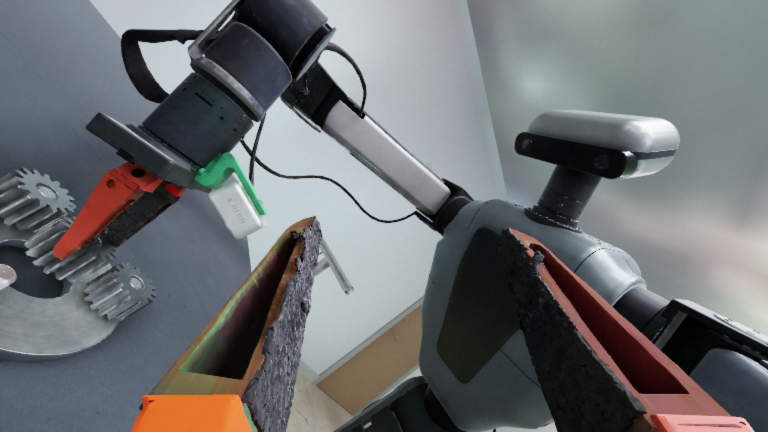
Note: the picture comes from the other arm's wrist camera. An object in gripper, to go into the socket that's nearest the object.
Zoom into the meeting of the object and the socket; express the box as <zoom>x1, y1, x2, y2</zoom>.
<zoom>0, 180, 150, 330</zoom>
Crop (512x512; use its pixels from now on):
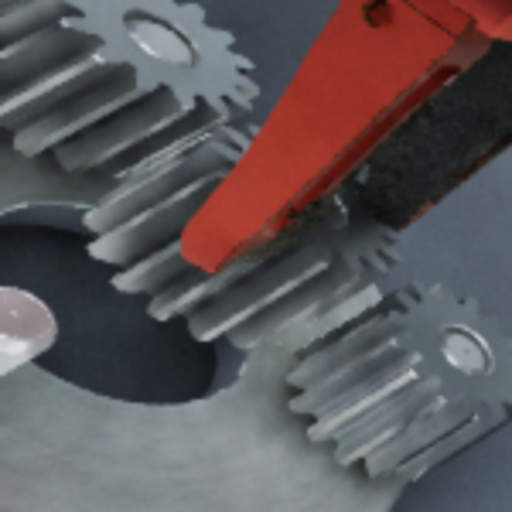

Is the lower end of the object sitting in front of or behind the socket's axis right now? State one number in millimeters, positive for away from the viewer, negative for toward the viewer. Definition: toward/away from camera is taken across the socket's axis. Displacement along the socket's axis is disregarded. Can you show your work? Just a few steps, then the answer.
Bottom at [196, 271], socket at [122, 302]
Gap along the axis ≈ 13.2 mm
Pushed straight in, it lands at [133, 307]
Its miss has a component of 3.0 px away from the viewer
Scale that way ≈ 3.84 px/mm
Offset = 3.0 / 3.84 = 0.8 mm
Final answer: +0.8

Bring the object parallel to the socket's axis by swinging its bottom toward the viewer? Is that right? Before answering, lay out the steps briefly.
Bottom at [196, 271]
10 mm back along its center line: [243, 242]
If it were straight, that would be at [242, 245]
The difference has a component of 2.6 px away from the viewer
At about 3.21 px/mm, that's 2.6 / 3.21 = 0.8 mm
Its back end leans asin(0.8 / 10) = 5° that way, so its bottom points toward the viewer
Final answer: no

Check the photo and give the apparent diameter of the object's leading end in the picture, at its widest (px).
236

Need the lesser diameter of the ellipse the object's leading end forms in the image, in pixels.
116

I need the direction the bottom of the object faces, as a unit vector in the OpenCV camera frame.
[-0.77, 0.59, -0.23]

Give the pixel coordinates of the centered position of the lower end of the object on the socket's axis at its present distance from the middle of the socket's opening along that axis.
[185, 266]
